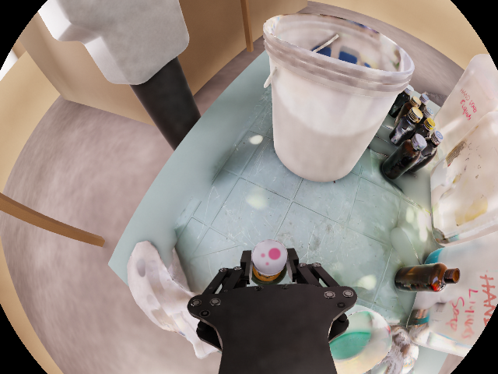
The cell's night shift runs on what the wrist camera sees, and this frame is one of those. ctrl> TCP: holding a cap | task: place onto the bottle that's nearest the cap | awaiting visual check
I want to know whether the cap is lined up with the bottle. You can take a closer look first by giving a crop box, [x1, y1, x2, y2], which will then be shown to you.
[220, 220, 320, 320]
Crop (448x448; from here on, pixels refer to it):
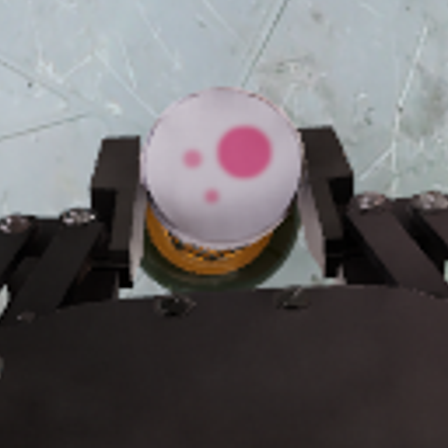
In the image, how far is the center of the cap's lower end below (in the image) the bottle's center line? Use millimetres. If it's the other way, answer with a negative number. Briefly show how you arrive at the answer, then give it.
Leading end at (220, 176), bottle at (211, 213)
Gap along the axis ≈ 36.4 mm
Pushed straight on, it lands at (218, 181)
Its miss has a component of 31.2 px up in the image
Scale that way ≈ 4.17 px/mm
Offset = 31.2 / 4.17 = 7.5 mm
=> -7.5
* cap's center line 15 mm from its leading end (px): (222, 167)
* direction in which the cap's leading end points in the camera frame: [0.07, 0.47, 0.88]
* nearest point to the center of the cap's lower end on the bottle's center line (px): (211, 214)
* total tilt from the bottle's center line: 4°
